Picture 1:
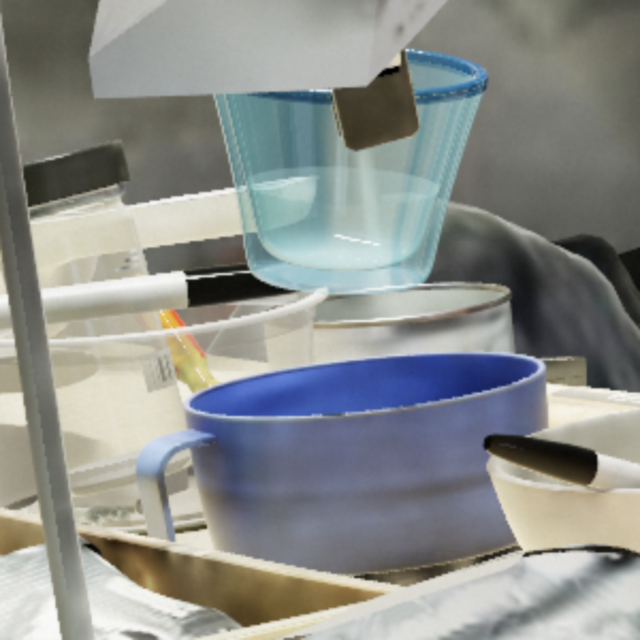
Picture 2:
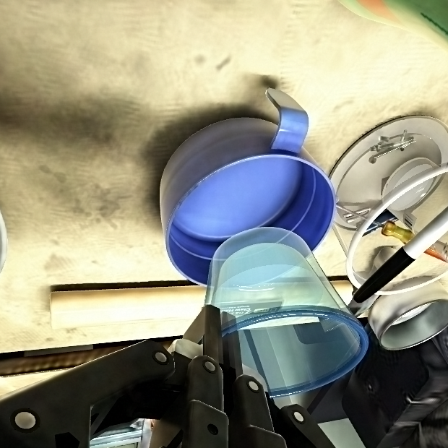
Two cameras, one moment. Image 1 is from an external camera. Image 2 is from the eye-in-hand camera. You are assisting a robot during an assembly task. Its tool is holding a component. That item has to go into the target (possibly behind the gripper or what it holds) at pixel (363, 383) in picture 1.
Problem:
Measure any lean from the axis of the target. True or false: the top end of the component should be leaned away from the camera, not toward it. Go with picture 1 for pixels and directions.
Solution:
True

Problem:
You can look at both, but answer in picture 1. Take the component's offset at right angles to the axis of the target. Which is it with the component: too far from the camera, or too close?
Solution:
Too close to the camera, 15 mm.

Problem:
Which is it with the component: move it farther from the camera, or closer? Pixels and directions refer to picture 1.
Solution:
Move it farther from the camera, 15 mm.

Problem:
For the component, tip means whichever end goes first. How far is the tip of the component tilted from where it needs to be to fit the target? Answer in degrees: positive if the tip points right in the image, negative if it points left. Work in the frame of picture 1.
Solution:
-8°

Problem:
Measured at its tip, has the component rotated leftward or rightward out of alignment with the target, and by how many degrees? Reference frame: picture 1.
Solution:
Leftward, 8°

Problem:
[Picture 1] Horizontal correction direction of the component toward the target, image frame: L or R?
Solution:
R

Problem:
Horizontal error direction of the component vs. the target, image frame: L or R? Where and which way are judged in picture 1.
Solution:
L

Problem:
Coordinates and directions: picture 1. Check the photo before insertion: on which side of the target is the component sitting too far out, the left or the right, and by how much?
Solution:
The left, 4 mm
